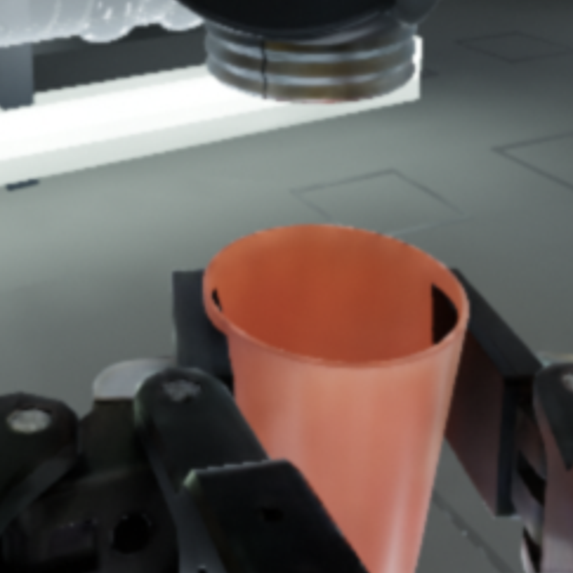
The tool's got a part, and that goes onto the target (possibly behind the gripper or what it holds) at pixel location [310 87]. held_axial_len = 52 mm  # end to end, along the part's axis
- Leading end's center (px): (332, 282)
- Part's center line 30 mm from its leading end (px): (326, 447)
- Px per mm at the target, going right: 6.8
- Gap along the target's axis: 31.2 mm
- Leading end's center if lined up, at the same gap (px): (307, 274)
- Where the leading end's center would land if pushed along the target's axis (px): (337, 92)
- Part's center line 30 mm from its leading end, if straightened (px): (329, 448)

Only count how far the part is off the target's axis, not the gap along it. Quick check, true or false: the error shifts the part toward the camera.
True

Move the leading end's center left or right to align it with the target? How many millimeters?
Left, 4.0 mm

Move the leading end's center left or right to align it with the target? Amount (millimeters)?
Left, 4.0 mm

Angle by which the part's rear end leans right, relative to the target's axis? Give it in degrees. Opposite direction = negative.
-1
